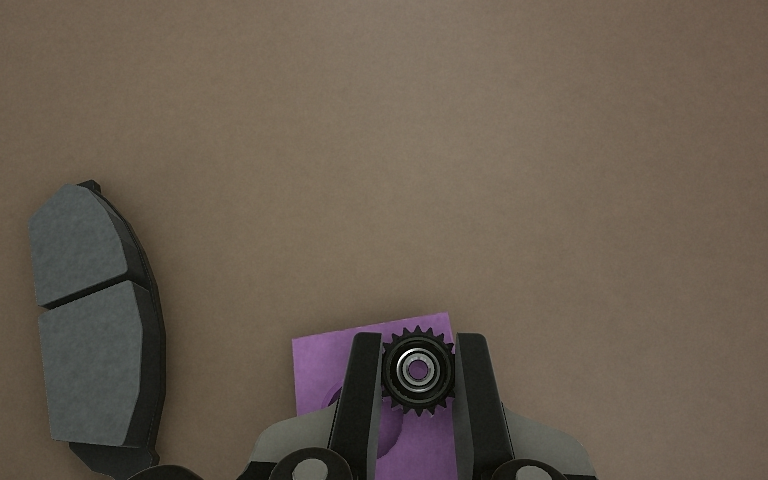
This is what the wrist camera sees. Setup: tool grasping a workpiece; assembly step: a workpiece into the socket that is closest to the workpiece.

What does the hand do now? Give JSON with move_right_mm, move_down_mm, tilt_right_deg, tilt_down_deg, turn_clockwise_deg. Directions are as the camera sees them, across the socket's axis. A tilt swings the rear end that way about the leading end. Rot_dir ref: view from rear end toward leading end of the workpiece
{"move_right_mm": -15.4, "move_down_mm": 8.4, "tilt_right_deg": -5, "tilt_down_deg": -1, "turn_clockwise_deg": 0}
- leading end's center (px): [417, 376]
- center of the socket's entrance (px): [360, 416]
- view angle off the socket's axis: 11°
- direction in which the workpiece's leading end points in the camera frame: [0.04, 0.39, 0.92]
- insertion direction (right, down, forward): [0.12, 0.40, 0.91]
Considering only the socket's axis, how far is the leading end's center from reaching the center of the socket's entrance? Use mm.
Hard to tell when looking along the axis: roughly 5 to 20 mm. A look from the side would settle it.
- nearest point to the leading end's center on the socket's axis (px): [353, 413]
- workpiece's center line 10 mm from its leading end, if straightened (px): [414, 369]
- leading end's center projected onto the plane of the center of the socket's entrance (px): [419, 382]
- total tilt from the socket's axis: 5°
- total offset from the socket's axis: 17.5 mm
